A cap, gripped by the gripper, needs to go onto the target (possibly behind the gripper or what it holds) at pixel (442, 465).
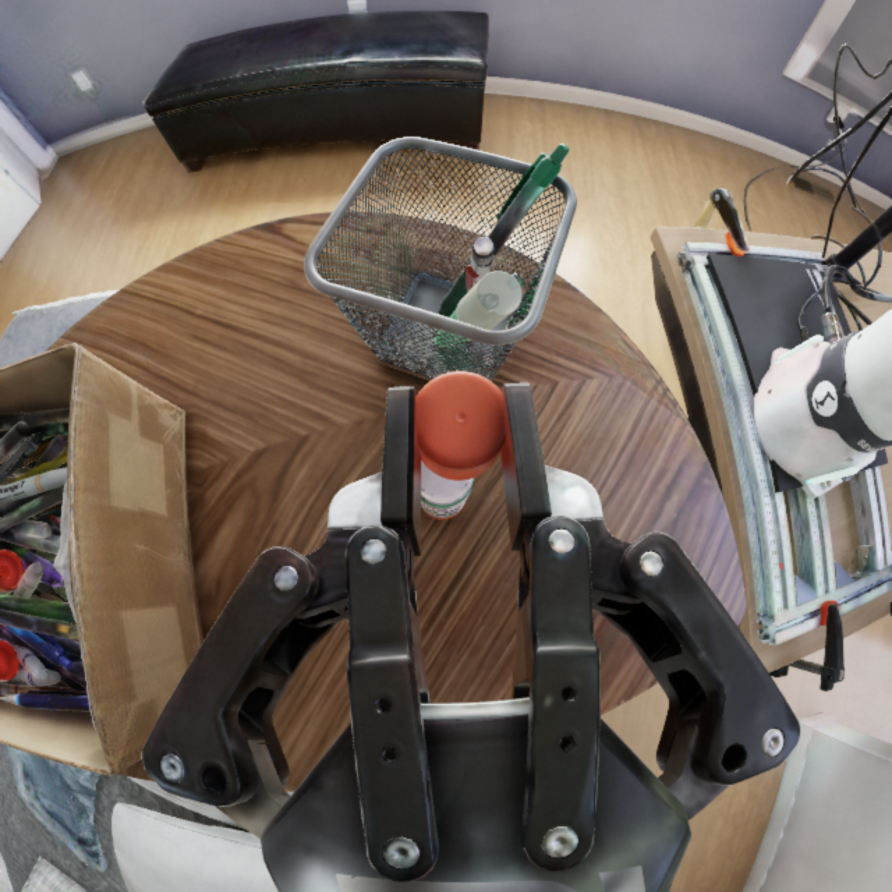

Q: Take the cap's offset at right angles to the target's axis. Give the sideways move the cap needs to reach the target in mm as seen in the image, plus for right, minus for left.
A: -5.0 mm
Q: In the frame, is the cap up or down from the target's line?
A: It's up from the line in the frame.
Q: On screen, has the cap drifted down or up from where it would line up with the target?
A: Up
